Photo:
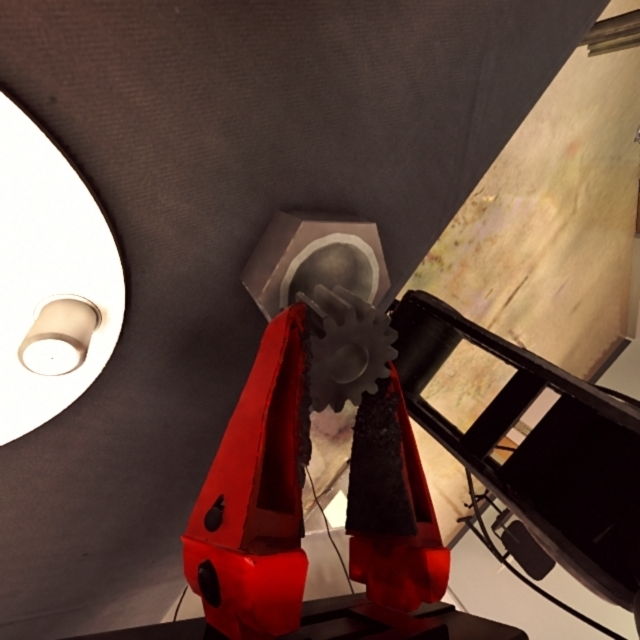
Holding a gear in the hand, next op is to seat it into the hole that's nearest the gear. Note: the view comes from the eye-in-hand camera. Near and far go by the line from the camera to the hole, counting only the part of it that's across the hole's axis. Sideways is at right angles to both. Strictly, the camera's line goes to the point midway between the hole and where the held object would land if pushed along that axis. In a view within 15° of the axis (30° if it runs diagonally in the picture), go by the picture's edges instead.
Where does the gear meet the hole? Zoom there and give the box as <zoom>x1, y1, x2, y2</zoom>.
<zoom>170, 220, 420, 470</zoom>
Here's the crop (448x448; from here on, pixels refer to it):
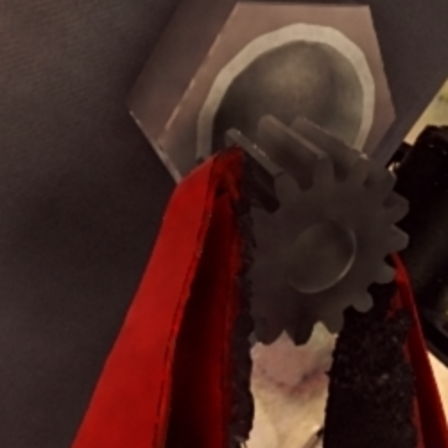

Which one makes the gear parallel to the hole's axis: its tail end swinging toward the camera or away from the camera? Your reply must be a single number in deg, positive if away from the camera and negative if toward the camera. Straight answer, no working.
7

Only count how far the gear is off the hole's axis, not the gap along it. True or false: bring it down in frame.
False

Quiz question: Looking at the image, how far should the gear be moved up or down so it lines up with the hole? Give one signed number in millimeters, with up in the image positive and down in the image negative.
+17.0 mm

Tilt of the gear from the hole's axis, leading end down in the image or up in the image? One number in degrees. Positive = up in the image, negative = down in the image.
0

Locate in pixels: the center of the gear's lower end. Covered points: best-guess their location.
[267, 201]

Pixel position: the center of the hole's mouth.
[292, 129]

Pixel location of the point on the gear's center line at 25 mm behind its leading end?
[320, 257]

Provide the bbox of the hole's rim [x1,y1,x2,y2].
[211, 40, 363, 206]

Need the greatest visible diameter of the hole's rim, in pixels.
179 px

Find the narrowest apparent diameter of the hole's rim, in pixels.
138 px

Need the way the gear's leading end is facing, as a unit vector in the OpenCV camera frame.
[-0.41, -0.39, 0.83]

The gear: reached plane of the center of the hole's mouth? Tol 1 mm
no

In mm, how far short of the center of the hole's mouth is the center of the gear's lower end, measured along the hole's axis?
9.9 mm

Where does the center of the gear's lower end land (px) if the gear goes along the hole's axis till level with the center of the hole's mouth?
[248, 182]

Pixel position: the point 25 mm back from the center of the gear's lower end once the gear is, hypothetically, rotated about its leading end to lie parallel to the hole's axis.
[329, 263]

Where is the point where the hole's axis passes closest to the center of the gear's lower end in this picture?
[314, 145]

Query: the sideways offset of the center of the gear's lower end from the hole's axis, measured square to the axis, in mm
17.0 mm
